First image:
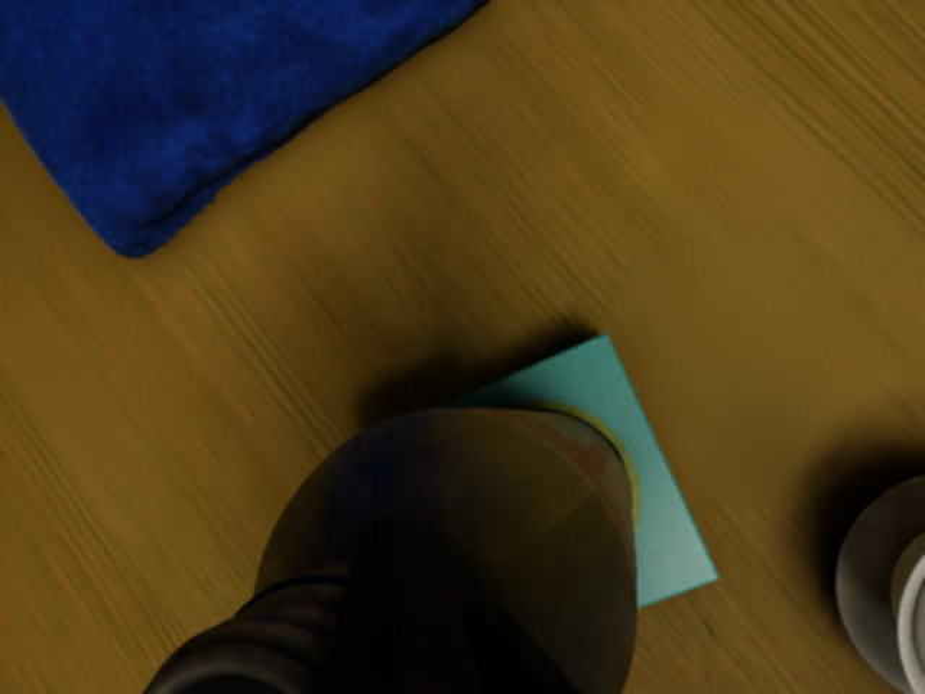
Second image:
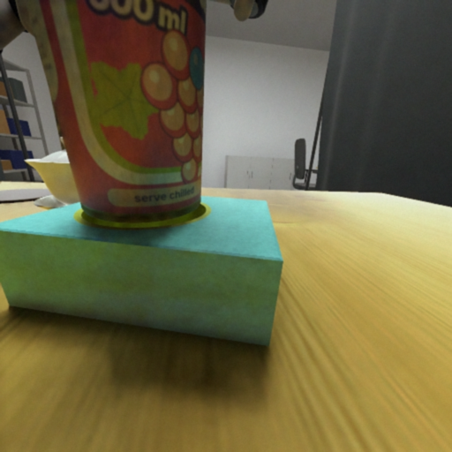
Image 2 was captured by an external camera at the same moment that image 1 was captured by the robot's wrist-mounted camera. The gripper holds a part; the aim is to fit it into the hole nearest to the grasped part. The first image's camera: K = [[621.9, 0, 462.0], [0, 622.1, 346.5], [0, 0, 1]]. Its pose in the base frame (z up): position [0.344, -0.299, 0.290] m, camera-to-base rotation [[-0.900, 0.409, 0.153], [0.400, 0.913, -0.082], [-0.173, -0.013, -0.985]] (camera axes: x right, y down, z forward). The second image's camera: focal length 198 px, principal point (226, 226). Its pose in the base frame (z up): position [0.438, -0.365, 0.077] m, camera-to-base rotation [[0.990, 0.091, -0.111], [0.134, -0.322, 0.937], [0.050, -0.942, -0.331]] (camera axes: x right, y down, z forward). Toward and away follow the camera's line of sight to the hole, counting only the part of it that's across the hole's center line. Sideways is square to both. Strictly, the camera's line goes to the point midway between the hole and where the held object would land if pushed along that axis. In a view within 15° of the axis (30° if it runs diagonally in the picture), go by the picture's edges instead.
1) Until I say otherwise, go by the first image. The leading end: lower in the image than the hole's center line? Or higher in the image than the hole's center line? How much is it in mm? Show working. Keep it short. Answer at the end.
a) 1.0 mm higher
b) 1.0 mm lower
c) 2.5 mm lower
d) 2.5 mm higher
Leading end at (543, 497), hole at (541, 496)
Gap along the axis ≈ 5.1 mm
Pushed straight in, it lands at (543, 494)
Its miss has a component of 2.6 px toward the top of the picture
Scale that way ≈ 2.56 px/mm
Offset = 2.6 / 2.56 = 1.0 mm
Answer: a

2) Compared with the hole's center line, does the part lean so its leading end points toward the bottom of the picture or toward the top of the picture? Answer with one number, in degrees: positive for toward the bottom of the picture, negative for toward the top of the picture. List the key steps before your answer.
Leading end at (543, 497)
50 mm back along its center line: (522, 518)
If it were straight, that would be at (535, 534)
The difference has a component of 14.8 px toward the top of the picture
At about 3.29 px/mm, that's 14.8 / 3.29 = 4.5 mm
Its rear end leans asin(4.5 / 50) = 5° that way, so its leading end points toward the bottom of the picture
Answer: 5
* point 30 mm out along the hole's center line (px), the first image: (537, 516)
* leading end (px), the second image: (146, 200)
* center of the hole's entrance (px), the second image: (149, 208)
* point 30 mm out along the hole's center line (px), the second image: (145, 156)
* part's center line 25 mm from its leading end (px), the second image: (142, 157)
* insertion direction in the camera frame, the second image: [-0.05, 0.94, 0.33]
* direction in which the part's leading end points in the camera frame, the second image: [-0.07, 0.89, 0.44]
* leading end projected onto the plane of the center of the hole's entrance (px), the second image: (147, 208)
